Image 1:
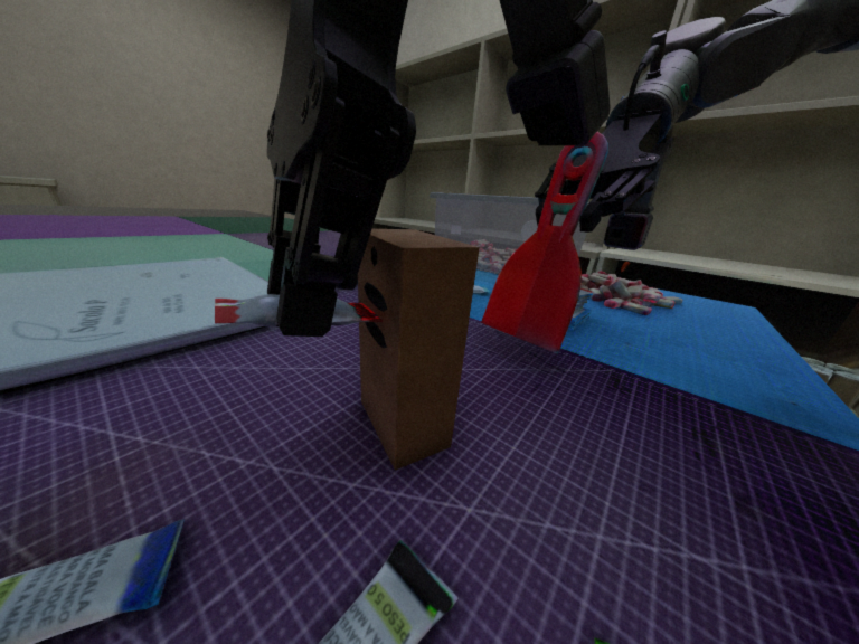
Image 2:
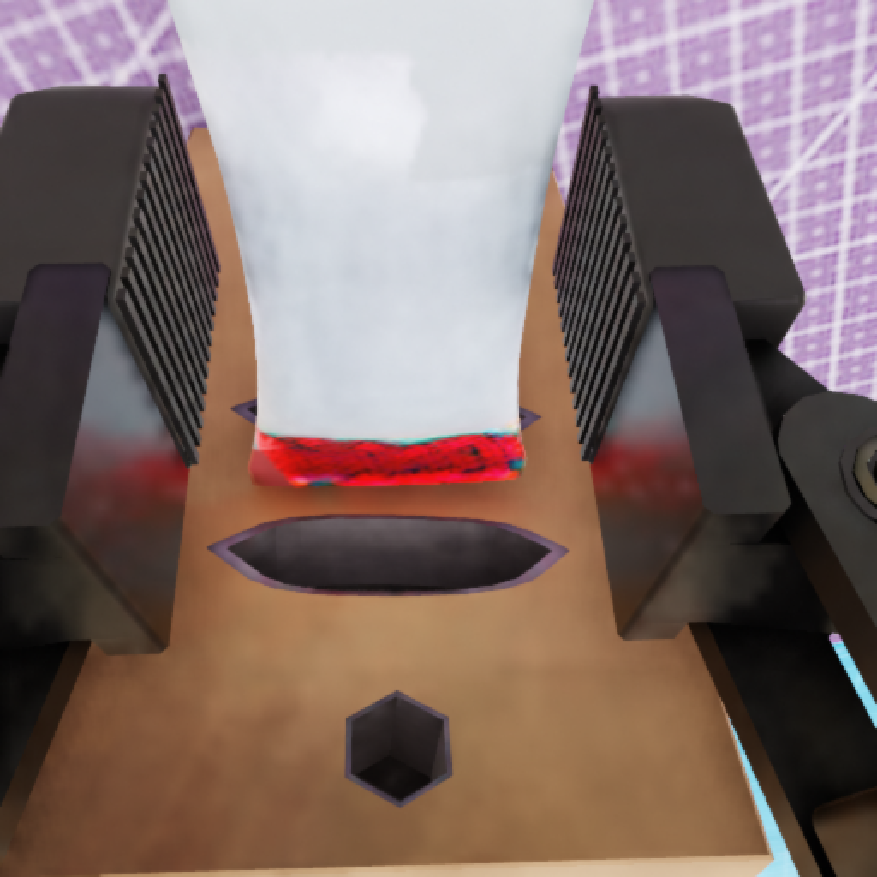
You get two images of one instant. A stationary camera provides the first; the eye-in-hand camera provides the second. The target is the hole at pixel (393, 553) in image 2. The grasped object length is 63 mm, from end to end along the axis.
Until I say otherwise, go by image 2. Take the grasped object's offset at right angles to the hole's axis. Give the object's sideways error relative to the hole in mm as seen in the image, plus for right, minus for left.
-1.2 mm

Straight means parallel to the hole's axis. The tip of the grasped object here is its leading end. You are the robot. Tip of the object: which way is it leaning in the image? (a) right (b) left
a

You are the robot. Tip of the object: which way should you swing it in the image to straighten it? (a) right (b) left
b

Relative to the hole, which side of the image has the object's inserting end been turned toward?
Right

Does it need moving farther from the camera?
No.

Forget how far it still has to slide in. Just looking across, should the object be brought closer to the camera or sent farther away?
closer

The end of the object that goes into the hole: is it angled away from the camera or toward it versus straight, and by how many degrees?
Away from the camera, 10°

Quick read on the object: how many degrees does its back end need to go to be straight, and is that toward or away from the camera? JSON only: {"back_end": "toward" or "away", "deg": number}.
{"back_end": "away", "deg": 10}

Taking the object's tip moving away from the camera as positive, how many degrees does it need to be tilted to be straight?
-10°
